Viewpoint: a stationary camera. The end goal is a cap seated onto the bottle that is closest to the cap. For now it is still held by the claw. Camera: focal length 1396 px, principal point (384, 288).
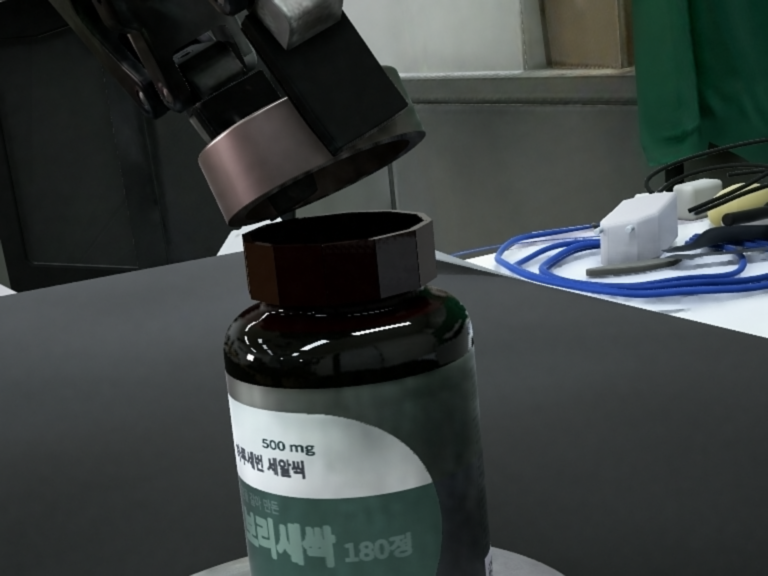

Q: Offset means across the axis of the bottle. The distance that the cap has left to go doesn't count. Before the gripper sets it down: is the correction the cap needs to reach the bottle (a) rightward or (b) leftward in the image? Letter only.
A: a
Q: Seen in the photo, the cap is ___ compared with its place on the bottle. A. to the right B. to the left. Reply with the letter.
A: B
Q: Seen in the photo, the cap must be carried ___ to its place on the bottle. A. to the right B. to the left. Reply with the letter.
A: A
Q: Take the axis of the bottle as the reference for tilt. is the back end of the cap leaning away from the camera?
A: yes
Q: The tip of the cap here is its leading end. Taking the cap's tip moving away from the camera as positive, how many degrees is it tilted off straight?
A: -16°
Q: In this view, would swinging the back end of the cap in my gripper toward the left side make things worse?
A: Yes
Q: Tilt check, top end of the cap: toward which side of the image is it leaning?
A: Left
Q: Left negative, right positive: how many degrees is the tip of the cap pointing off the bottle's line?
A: 19°
